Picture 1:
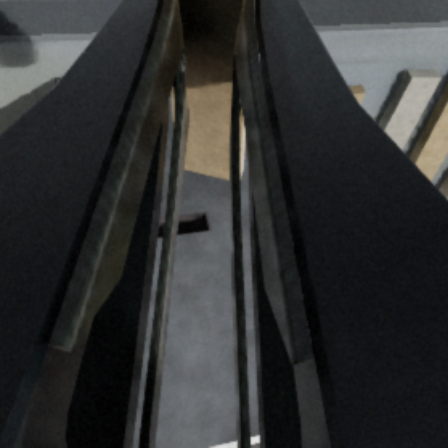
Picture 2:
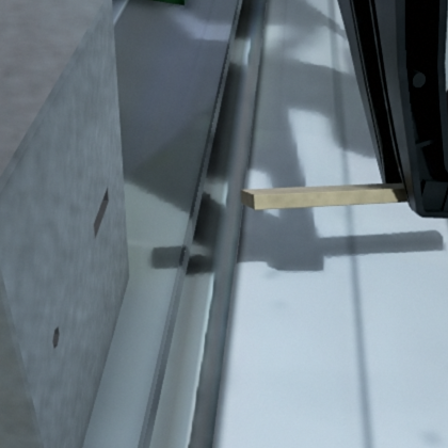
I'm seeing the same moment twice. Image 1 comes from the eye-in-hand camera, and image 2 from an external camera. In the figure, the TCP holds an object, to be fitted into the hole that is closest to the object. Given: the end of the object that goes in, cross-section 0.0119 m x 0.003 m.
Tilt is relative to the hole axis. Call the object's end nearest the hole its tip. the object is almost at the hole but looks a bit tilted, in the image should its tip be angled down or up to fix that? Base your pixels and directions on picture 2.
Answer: its tip should be angled up.

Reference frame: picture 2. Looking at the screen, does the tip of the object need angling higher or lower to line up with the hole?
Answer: Higher

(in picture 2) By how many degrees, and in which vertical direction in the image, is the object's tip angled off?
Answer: 9° down

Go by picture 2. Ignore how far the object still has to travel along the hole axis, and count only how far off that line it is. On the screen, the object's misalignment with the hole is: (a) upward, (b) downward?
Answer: (a) upward

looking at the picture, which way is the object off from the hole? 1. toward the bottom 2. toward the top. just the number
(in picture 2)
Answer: 2

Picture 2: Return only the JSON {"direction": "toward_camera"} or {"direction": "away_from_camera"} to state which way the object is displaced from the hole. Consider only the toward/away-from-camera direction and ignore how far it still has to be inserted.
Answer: {"direction": "toward_camera"}

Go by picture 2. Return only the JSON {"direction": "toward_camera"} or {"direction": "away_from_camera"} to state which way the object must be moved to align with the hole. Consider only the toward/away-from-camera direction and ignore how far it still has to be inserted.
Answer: {"direction": "away_from_camera"}

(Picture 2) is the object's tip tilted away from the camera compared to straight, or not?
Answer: no
